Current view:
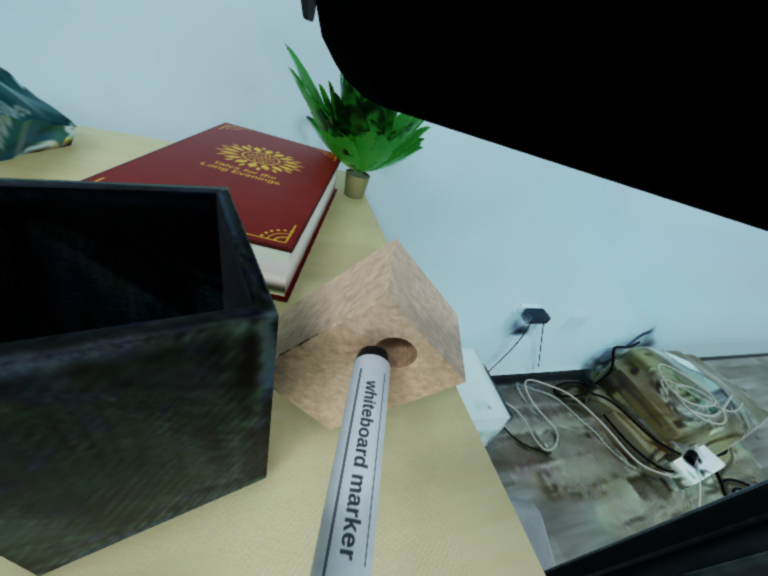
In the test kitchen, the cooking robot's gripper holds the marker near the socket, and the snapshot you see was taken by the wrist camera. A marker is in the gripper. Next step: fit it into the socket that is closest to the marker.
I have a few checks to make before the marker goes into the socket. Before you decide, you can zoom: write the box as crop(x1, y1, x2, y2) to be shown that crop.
crop(230, 310, 450, 530)
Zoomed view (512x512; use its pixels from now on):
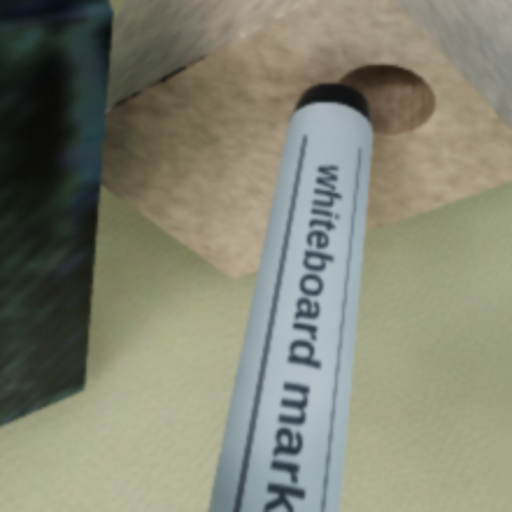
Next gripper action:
Move the marker 10 mm right and 2 mm away from the camera. Then guide it straight in.
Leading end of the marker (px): (334, 105)
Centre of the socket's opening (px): (384, 100)
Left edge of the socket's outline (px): (333, 93)
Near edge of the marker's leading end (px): (337, 79)
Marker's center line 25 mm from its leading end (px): (317, 217)
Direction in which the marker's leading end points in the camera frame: [0.09, -0.59, 0.80]
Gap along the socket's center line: 5 mm
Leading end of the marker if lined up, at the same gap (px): (382, 119)
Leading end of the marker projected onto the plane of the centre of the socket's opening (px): (337, 86)
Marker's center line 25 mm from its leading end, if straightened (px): (315, 216)
